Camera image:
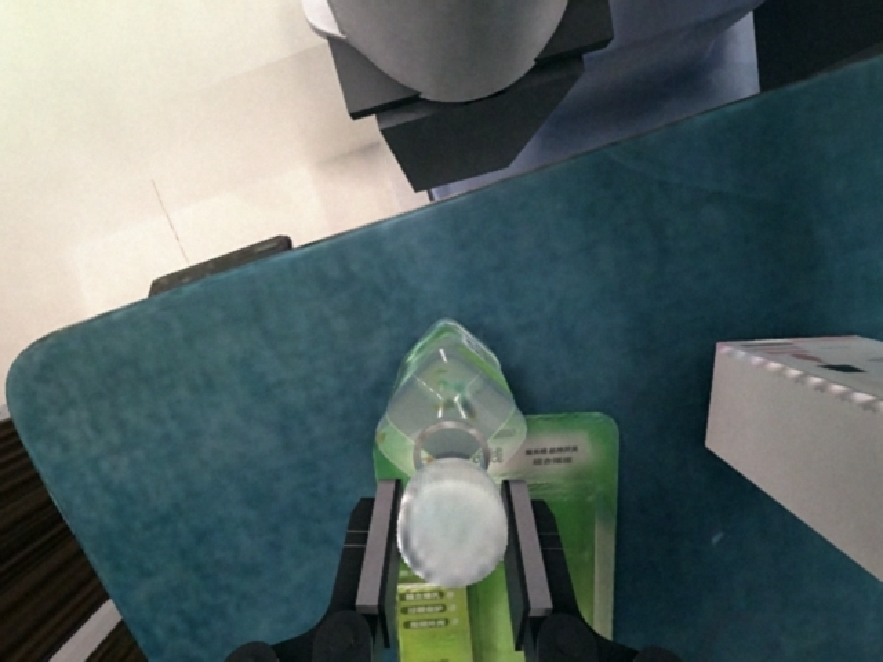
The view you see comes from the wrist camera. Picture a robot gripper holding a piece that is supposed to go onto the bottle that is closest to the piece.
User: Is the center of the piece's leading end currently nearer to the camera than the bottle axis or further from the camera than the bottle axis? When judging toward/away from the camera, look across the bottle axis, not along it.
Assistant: nearer

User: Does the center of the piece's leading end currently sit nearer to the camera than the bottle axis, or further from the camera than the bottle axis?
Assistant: nearer

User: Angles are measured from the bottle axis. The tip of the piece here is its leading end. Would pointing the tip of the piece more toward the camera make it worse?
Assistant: No

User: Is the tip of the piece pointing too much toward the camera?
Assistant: No
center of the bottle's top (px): (451, 457)
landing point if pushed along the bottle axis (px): (450, 450)
